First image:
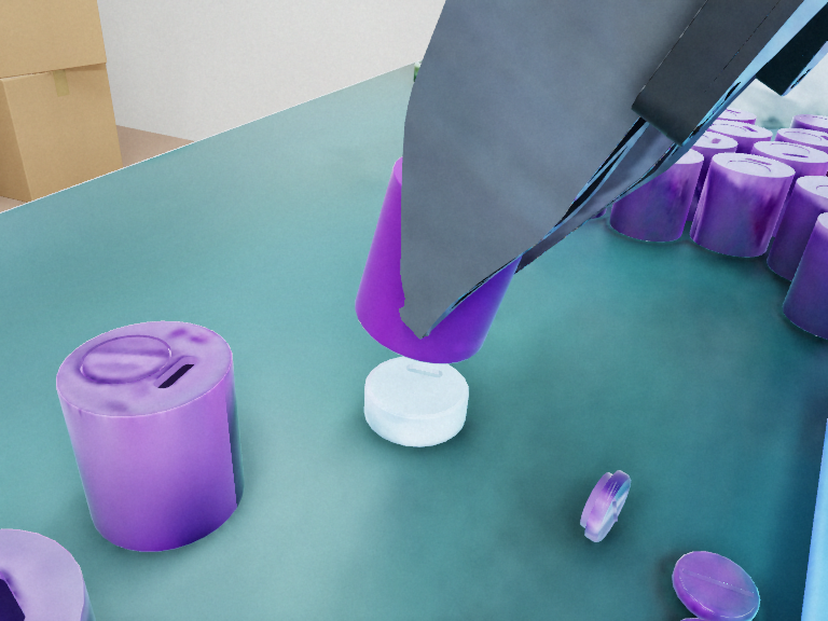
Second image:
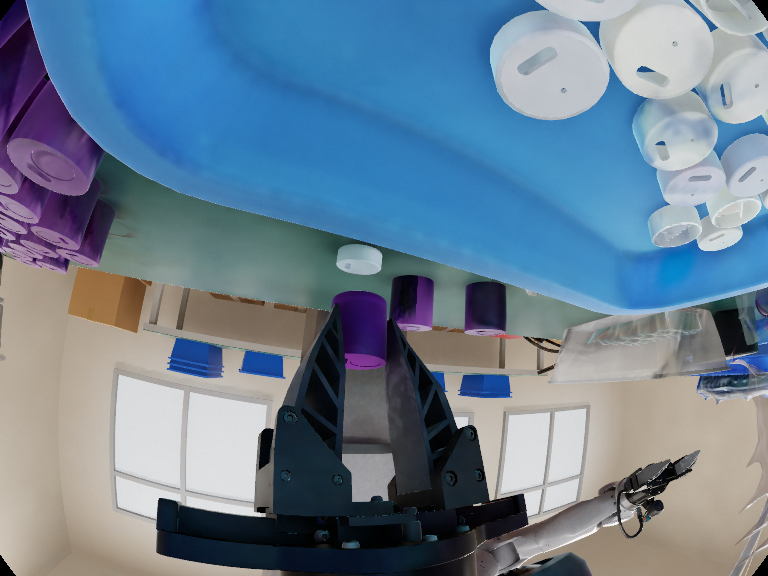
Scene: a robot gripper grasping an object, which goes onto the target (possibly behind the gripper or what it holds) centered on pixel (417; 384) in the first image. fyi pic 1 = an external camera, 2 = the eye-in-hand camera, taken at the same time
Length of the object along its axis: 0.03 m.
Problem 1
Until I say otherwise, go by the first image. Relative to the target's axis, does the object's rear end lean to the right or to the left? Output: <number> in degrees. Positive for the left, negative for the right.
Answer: -13

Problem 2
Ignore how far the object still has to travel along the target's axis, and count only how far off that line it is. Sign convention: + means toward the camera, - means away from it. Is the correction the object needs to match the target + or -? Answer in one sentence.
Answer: The correction is -.

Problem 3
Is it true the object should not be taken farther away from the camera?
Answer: No

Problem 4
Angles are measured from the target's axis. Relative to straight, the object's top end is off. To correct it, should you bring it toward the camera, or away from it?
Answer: away

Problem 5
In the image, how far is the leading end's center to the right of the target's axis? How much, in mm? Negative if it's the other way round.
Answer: 0
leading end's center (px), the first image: (420, 318)
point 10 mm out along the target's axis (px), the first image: (420, 346)
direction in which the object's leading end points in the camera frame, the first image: [-0.28, 0.78, 0.56]
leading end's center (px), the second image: (359, 303)
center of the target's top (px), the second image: (358, 267)
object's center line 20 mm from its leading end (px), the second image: (357, 341)
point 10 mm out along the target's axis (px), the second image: (356, 286)
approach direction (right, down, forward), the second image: [0.08, -0.96, 0.27]
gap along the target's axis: 18 mm
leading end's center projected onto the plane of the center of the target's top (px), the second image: (363, 268)
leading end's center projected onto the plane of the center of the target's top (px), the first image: (414, 391)
